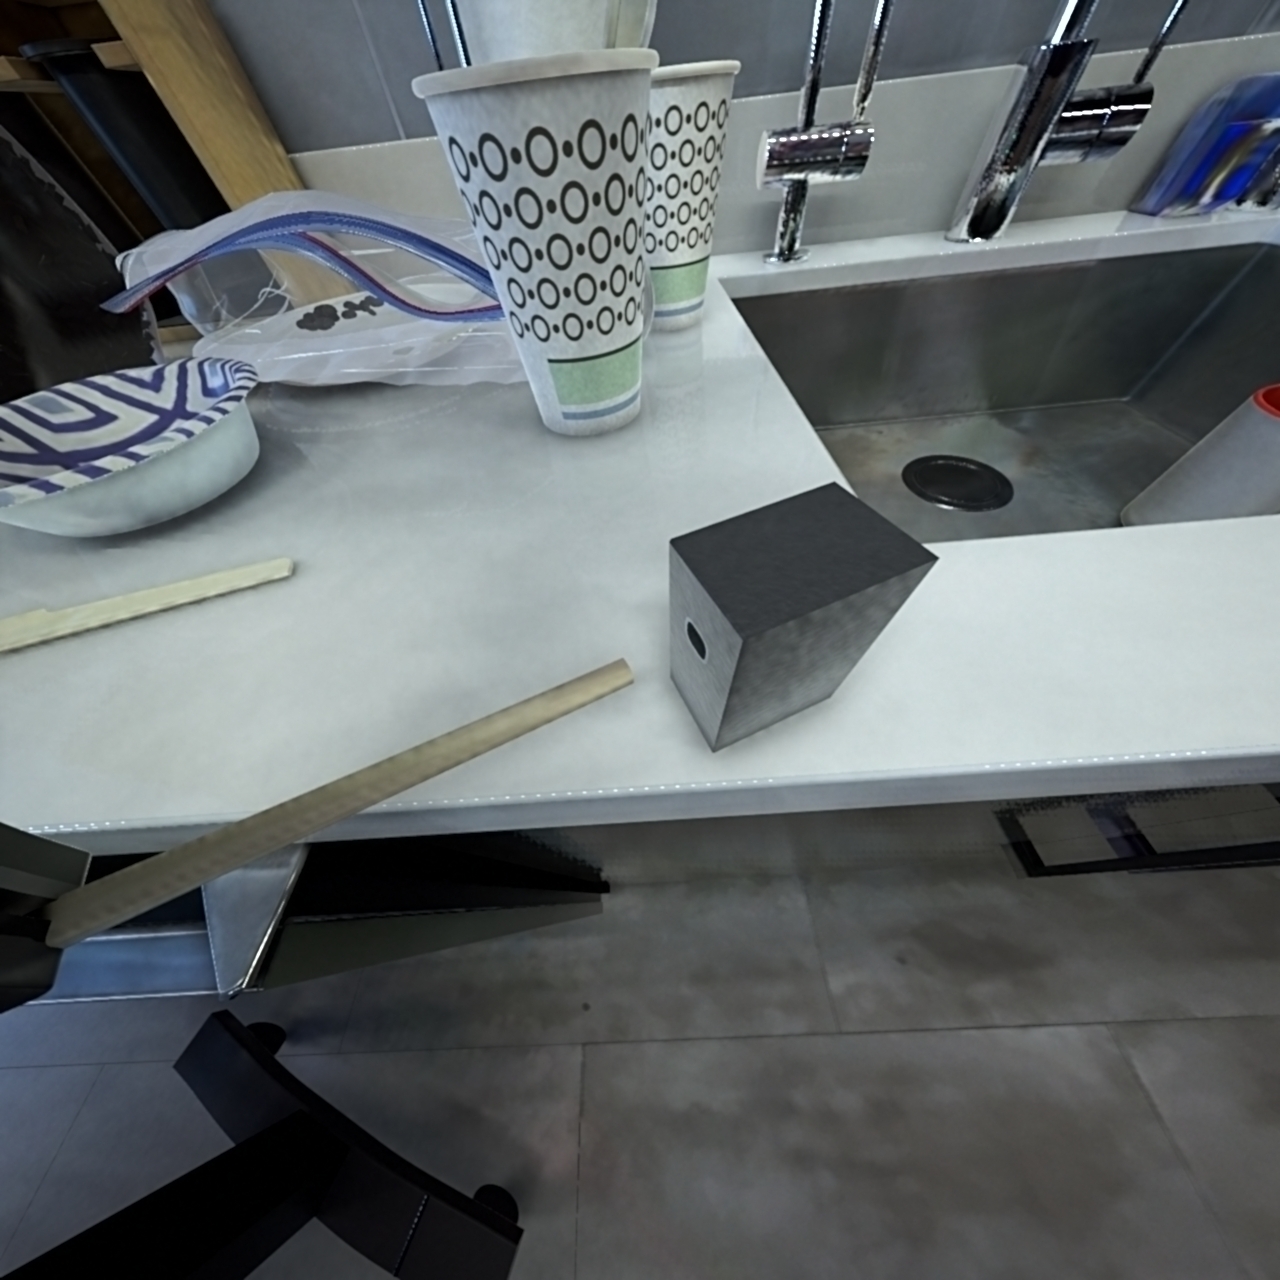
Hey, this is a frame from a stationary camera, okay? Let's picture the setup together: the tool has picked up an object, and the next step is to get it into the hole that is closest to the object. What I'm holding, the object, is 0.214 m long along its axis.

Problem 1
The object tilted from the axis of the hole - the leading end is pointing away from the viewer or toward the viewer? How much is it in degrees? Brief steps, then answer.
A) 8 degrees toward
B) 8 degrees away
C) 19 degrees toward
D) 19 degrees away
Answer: If it were straight, the object would be seen about 83° from end-on
It's seen about 75° from end-on
Its back end leans 83 - 75 = 8° toward the viewer, so its leading end points away from the viewer
Final answer: B

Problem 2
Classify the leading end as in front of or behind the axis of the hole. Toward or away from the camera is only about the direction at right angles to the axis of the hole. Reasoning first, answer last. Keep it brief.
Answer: Leading end at (627, 670), hole at (696, 640)
Gap along the axis ≈ 16.5 mm
Pushed straight in, it lands at (699, 641)
Its miss has a component of 2.8 px toward the viewer
Scale that way ≈ 1.48 px/mm
Offset = 2.8 / 1.48 = 1.9 mm
Final answer: in front

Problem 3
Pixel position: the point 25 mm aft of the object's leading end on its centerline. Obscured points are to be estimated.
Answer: (506, 723)

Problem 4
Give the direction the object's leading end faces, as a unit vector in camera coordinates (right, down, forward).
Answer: [0.88, -0.36, 0.32]

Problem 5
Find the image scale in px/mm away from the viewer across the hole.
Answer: 1.4
